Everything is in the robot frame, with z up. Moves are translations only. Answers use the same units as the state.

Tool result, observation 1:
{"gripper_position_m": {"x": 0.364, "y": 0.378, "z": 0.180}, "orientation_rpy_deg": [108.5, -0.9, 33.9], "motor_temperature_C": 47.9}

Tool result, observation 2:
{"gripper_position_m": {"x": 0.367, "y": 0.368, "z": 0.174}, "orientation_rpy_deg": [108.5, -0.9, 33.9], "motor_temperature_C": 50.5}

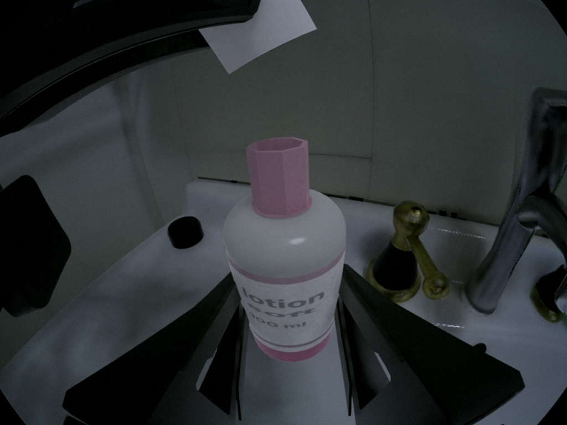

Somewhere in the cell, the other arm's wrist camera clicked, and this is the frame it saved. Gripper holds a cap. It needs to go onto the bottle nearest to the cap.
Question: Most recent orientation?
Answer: [108.5, -0.9, 33.9]

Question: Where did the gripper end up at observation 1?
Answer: {"x": 0.364, "y": 0.378, "z": 0.180}

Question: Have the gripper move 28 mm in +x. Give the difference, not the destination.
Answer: {"x": 0.028, "y": 0.000, "z": 0.000}
